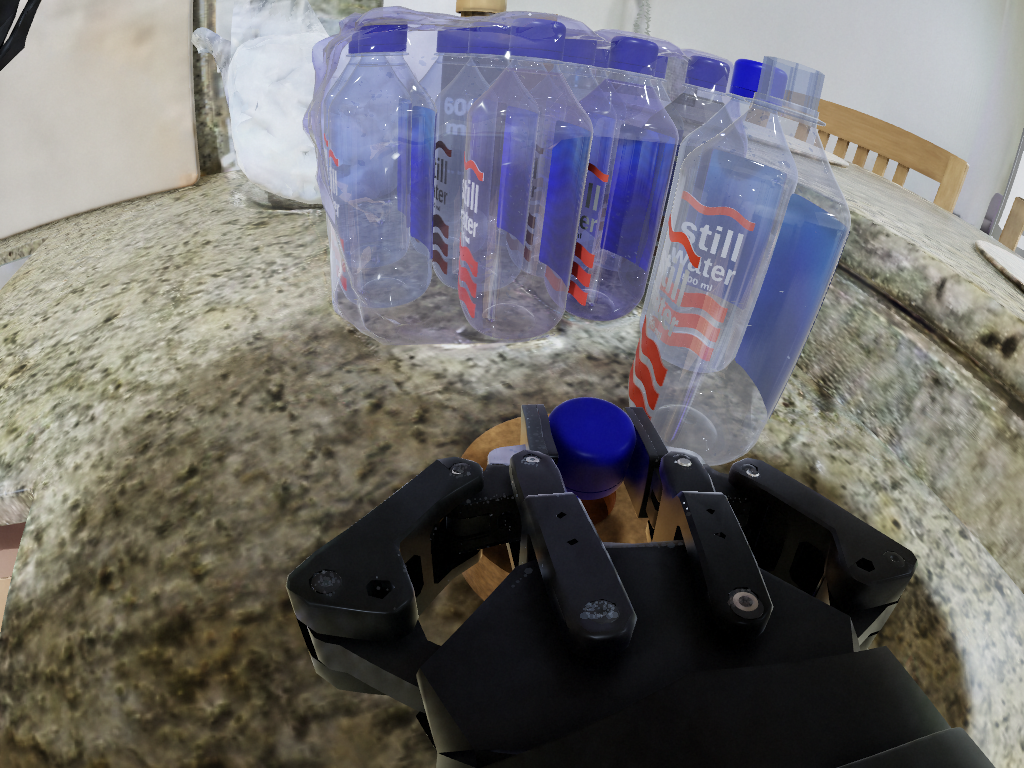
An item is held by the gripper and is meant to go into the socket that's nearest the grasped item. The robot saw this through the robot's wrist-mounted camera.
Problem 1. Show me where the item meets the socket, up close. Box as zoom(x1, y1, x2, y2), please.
zoom(430, 350, 650, 570)
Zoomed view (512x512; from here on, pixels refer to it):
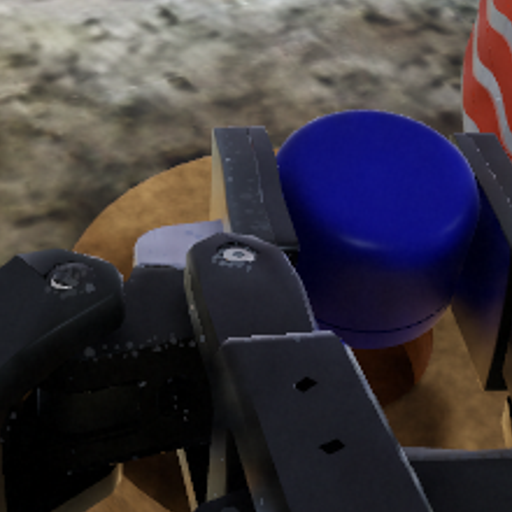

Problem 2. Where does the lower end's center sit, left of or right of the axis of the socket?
Right

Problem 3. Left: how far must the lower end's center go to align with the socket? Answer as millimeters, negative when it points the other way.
2.8

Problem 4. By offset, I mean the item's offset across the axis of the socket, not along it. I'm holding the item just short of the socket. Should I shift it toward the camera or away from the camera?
I should shift it toward the camera.

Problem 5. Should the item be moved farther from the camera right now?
No

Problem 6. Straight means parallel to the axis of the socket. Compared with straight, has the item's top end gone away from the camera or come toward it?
Toward

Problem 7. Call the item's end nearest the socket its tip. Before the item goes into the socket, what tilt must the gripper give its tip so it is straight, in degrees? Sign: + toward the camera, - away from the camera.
+3°

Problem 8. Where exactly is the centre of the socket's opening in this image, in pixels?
[321, 322]

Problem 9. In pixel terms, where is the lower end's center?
[356, 270]

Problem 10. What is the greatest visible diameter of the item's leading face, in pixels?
198 px

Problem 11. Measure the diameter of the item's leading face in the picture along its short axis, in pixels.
149 px

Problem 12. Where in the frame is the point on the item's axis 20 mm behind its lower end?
[379, 173]

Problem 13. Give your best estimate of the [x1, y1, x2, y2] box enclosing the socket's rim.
[207, 240, 433, 415]

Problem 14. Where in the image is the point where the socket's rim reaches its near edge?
[295, 410]

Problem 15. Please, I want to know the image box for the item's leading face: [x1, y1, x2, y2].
[256, 198, 453, 350]

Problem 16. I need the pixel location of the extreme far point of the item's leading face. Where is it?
[373, 201]

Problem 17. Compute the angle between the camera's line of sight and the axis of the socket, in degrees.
41 deg

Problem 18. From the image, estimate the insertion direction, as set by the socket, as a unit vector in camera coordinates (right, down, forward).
[-0.09, 0.78, 0.61]

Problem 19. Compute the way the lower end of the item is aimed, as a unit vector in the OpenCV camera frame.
[-0.06, 0.76, 0.65]

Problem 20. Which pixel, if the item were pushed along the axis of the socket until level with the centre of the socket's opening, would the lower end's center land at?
[345, 306]

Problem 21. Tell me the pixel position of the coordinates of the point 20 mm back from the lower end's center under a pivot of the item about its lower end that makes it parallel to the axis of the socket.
[383, 169]
